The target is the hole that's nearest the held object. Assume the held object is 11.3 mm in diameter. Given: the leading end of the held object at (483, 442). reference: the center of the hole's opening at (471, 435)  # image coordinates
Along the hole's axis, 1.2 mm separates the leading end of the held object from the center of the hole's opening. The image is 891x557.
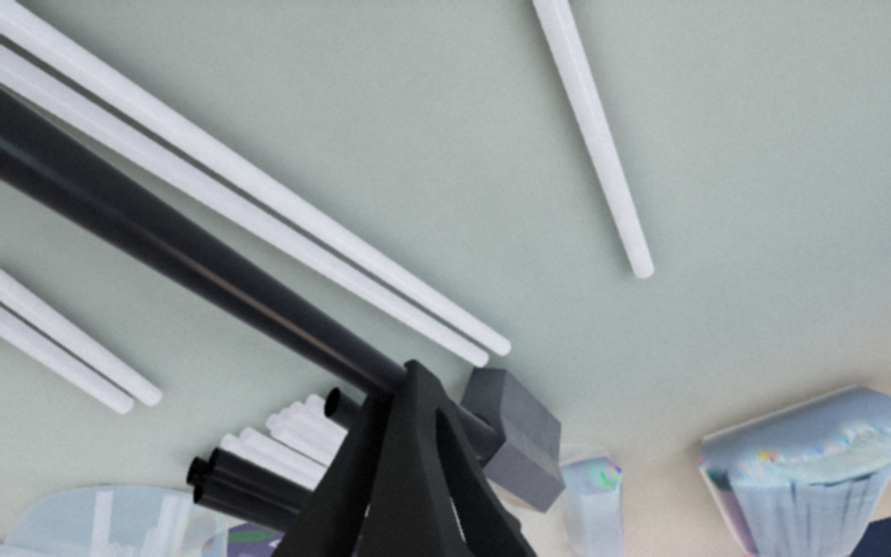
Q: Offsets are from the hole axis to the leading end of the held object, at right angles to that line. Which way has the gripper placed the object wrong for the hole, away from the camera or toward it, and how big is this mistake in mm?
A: Toward the camera, 6.1 mm.
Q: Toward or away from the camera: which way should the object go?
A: Away from the camera
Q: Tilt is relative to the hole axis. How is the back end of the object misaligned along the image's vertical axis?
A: Tilted down
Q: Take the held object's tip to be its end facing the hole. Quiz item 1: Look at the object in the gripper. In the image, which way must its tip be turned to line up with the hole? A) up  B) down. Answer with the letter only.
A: B
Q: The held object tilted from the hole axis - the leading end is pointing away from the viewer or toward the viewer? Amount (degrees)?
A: 0 degrees
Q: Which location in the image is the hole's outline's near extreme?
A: (487, 446)
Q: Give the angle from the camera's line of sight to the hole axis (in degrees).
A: 34 degrees
